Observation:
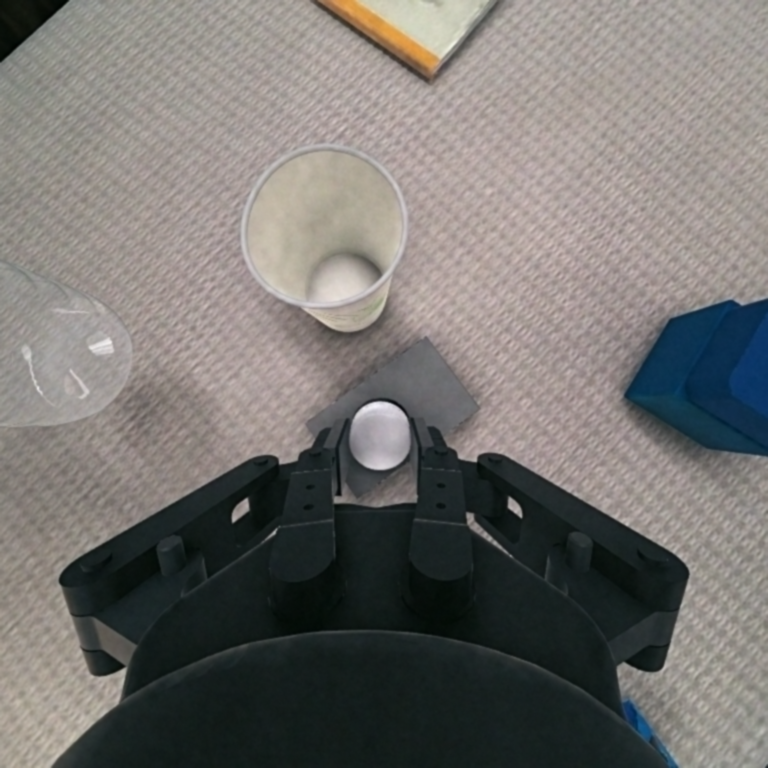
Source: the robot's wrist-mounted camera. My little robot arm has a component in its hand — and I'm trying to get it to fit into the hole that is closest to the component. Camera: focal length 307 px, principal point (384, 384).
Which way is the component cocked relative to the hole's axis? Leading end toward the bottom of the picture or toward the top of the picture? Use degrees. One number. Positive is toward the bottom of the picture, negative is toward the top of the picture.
-17

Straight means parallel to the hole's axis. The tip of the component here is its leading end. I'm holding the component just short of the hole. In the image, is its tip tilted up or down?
Up

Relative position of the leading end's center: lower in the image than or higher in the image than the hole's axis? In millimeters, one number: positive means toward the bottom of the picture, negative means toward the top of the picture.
0
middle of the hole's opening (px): (381, 427)
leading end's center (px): (380, 429)
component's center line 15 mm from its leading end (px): (379, 440)
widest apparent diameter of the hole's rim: 61 px
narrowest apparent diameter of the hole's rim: 60 px
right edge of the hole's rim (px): (411, 427)
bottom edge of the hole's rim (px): (381, 458)

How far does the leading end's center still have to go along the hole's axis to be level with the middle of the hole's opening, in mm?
Can't tell exactly from nearly end-on: about 0 to 16 mm. A side view would help.
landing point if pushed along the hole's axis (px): (380, 428)
